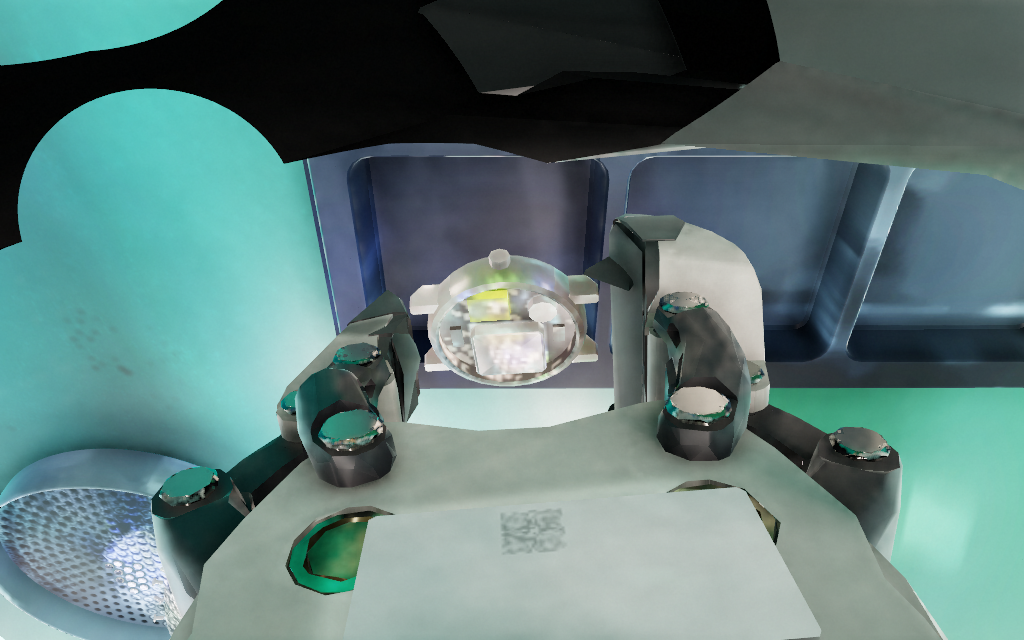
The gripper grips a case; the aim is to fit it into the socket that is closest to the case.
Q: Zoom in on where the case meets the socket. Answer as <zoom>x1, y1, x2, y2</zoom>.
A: <zoom>200, 20, 760, 580</zoom>
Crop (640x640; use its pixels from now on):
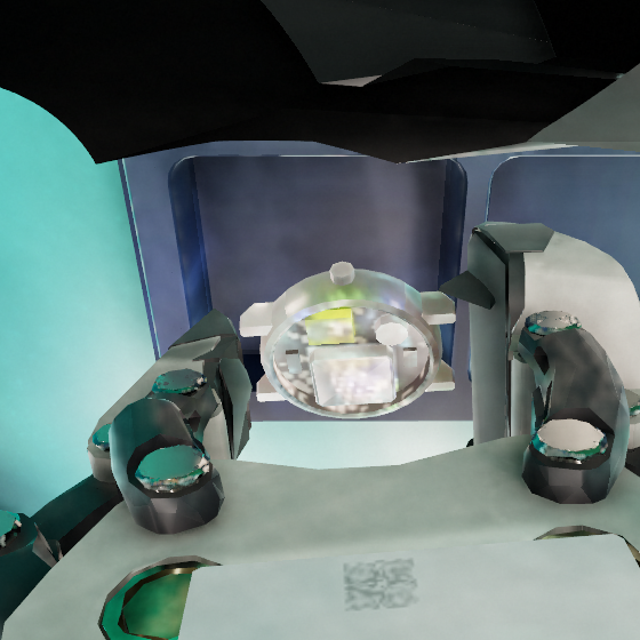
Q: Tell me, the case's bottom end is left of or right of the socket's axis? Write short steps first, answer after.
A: Leading end at (351, 329), socket at (321, 285)
Gap along the axis ≈ 17.1 mm
Pushed straight in, it lands at (351, 284)
Its miss has a component of 30.2 px right
Scale that way ≈ 4.4 px/mm
Offset = 30.2 / 4.4 = 6.9 mm
Answer: right
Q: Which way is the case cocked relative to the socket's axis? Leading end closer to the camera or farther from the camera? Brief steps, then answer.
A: If it were straight, the case would be seen about 37° from end-on
It's seen about 45° from end-on
Its tail end leans 45 - 37 = 8° farther from the camera, so its leading end points closer to the camera
Answer: closer
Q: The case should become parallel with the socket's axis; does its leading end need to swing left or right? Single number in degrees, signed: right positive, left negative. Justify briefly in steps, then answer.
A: Leading end at (351, 329)
10 mm back along its center line: (351, 365)
If it were straight, that would be at (350, 359)
The difference has a component of 0.8 px right
At about 4.95 px/mm, that's 0.8 / 4.95 = 0.2 mm
Its tail end leans asin(0.2 / 10) = 1° that way, so its leading end points left
Answer: 1
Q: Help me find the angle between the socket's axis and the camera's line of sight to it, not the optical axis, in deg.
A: 34°
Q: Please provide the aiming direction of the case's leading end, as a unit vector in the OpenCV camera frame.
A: [-0.01, -0.72, 0.69]
